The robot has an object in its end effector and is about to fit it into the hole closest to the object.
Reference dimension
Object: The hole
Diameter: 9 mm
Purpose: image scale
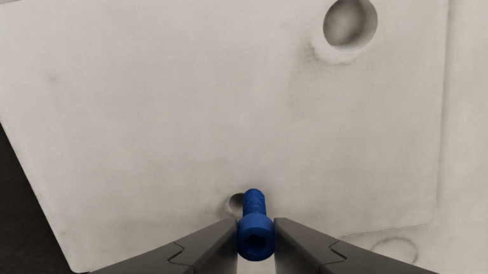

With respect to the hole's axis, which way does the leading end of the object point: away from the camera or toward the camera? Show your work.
Leading end at (253, 198)
20 mm back along its center line: (255, 229)
If it were straight, that would be at (256, 232)
The difference has a component of 3.3 px toward the camera
At about 2.5 px/mm, that's 3.3 / 2.5 = 1.3 mm
Its tail end leans asin(1.3 / 20) = 4° that way, so its leading end points away from the camera
Answer: Away

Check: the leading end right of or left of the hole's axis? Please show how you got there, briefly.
Leading end at (253, 198), hole at (240, 203)
Gap along the axis ≈ 1.5 mm
Pushed straight in, it lands at (253, 195)
Its miss has a component of 13.2 px right
Scale that way ≈ 2.62 px/mm
Offset = 13.2 / 2.62 = 5.0 mm
Answer: Right

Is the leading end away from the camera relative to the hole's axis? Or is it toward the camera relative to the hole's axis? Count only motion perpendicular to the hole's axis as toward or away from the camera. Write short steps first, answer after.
Leading end at (253, 198), hole at (240, 203)
Gap along the axis ≈ 1.5 mm
Pushed straight in, it lands at (253, 195)
Its miss has a component of 6.9 px toward the camera
Scale that way ≈ 2.21 px/mm
Offset = 6.9 / 2.21 = 3.1 mm
Answer: Toward

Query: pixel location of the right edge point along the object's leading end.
(264, 197)

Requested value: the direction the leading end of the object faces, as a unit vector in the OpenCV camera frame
[0.00, -0.34, 0.94]

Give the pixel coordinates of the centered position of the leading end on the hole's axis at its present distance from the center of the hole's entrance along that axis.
(240, 205)

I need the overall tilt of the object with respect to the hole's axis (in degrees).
4°
